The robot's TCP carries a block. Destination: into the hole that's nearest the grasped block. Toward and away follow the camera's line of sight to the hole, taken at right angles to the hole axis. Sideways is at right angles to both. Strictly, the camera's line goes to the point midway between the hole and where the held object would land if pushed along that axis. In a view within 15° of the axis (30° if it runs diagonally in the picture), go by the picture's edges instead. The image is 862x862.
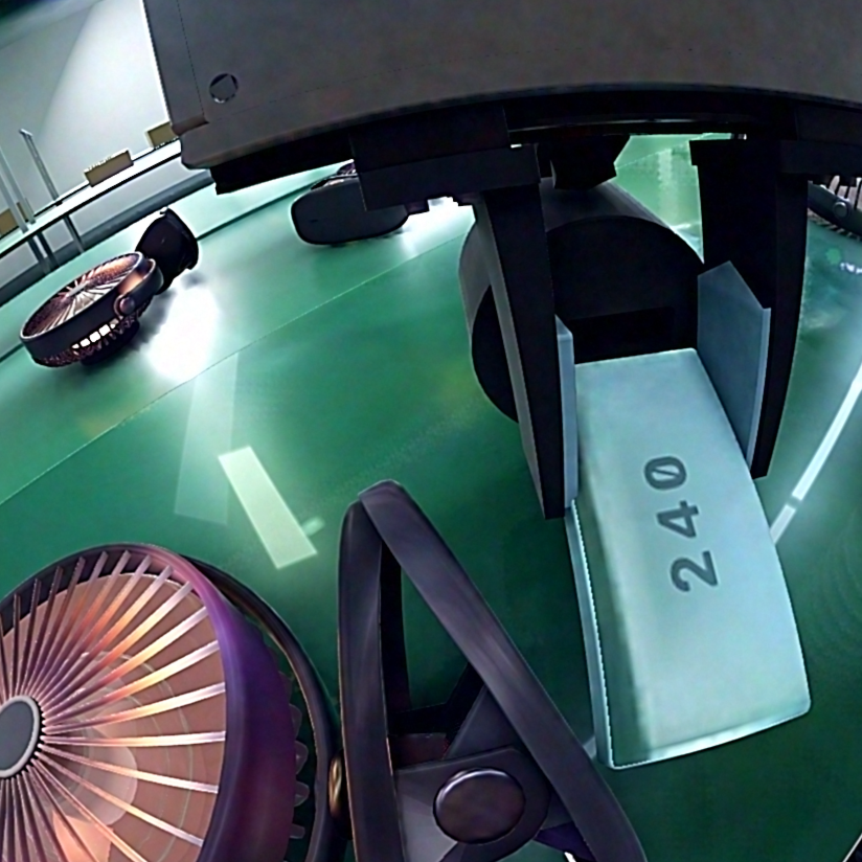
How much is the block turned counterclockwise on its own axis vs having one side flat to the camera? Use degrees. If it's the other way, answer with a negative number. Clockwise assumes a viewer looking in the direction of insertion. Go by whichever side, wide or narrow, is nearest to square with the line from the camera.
-21.0

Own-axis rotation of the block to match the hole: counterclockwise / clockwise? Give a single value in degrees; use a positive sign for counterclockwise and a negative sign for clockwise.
1.5

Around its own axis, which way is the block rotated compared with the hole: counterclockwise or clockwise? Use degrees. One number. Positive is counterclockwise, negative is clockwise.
-1.5

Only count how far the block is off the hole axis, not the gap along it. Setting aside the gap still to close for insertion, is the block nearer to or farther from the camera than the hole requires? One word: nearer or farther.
farther

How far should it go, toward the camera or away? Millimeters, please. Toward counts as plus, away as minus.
+2.7 mm

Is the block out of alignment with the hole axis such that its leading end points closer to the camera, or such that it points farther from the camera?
closer

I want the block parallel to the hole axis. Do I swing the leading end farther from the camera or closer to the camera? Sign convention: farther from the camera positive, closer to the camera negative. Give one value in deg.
11.9

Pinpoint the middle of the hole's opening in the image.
(601, 342)

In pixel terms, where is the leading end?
(617, 374)

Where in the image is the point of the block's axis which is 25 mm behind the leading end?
(646, 457)

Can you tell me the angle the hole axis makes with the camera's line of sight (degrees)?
38.7

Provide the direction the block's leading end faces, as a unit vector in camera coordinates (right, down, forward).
[-0.01, -0.82, 0.58]

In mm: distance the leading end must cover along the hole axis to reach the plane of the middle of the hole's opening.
11.4 mm

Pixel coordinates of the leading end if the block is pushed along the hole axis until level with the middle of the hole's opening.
(604, 349)
